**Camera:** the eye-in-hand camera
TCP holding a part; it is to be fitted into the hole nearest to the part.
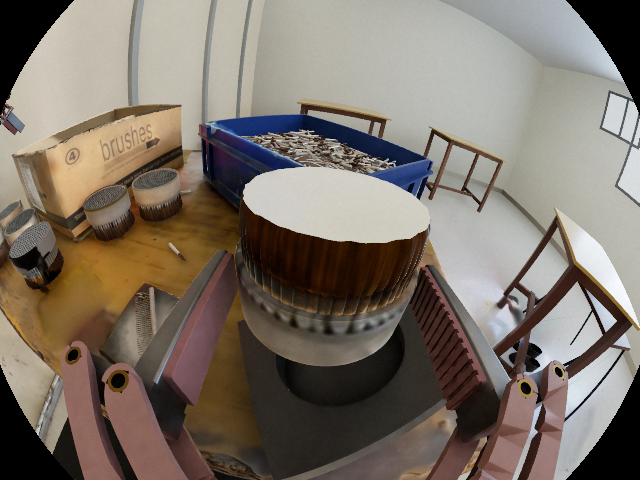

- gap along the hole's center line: 45.4 mm
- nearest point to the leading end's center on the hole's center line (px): (321, 296)
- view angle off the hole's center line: 37°
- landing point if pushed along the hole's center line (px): (337, 346)
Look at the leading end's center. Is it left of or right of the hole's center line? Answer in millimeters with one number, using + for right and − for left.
-0.2
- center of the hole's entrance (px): (338, 345)
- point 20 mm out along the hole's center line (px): (331, 326)
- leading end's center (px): (321, 296)
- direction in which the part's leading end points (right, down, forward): [-0.11, 0.84, 0.53]
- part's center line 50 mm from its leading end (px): (335, 207)
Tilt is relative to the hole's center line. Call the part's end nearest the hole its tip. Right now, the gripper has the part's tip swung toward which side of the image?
Left
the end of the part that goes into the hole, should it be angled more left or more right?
right
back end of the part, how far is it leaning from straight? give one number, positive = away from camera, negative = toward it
-8°
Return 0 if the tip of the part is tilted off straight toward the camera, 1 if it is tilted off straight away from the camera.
1
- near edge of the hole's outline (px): (357, 402)
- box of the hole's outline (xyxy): [275, 300, 404, 406]
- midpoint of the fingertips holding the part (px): (326, 263)
